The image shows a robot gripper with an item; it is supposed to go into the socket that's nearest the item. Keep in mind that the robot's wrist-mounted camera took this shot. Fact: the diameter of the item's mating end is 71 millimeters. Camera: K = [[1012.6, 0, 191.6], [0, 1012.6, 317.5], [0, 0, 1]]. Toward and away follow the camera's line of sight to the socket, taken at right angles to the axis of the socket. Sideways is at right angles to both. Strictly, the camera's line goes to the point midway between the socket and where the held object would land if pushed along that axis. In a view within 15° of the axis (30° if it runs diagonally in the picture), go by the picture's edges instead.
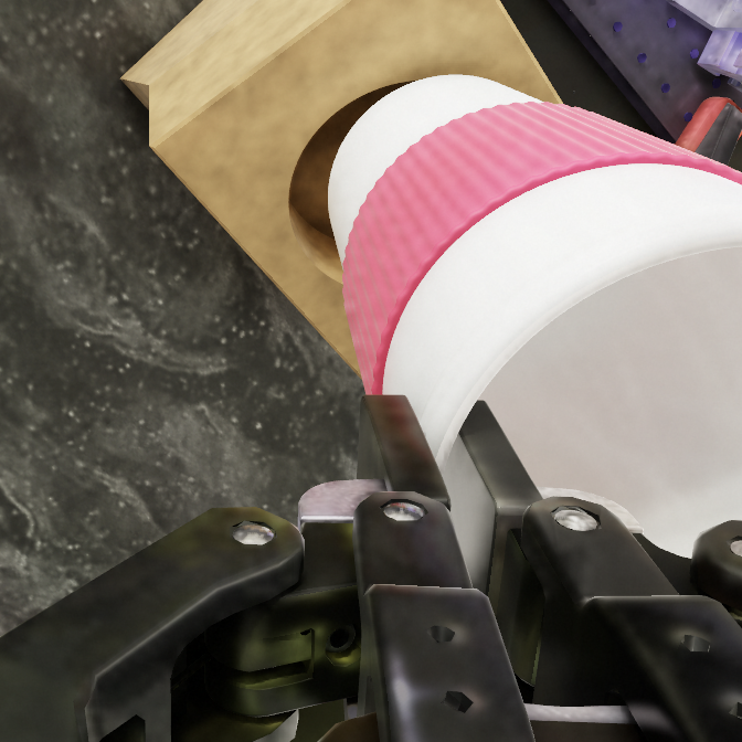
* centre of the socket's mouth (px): (409, 194)
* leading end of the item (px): (440, 188)
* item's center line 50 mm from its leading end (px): (490, 247)
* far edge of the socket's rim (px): (450, 282)
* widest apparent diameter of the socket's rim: 249 px
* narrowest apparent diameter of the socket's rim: 205 px
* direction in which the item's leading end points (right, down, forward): [-0.03, -0.41, 0.91]
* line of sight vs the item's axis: 22.8°
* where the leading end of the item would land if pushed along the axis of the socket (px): (435, 177)

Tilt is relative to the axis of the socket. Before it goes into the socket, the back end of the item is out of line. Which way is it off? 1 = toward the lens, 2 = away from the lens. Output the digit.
1

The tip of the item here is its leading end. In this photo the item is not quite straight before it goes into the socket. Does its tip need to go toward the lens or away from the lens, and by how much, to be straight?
Toward the lens, 10.2°

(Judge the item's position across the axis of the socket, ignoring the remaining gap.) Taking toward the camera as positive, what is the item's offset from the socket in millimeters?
1.8 mm

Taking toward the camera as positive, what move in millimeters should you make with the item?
-1.8 mm

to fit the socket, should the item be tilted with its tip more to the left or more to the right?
right

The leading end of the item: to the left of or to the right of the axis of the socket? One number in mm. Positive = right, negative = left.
9.0
